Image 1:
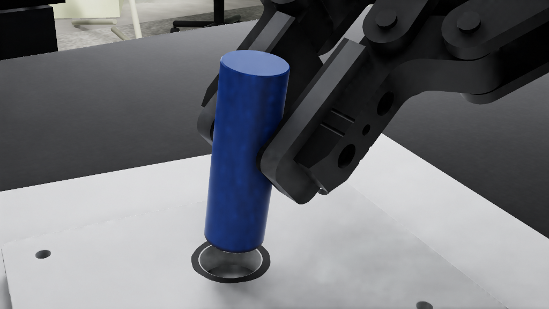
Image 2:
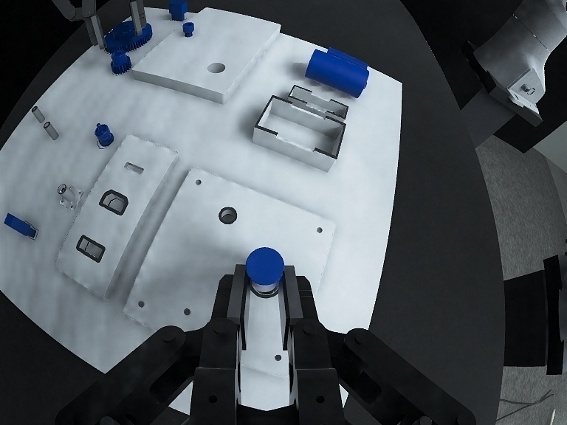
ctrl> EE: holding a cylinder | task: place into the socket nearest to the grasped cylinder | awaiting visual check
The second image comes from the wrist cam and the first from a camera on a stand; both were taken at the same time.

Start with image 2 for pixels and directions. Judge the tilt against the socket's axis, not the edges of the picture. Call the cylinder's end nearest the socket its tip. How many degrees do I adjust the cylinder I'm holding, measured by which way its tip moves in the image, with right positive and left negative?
-6.5°
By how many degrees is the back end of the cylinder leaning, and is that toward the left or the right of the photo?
6.5°, toward the left.
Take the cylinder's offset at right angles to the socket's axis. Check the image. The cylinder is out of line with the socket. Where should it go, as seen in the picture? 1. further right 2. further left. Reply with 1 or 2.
1
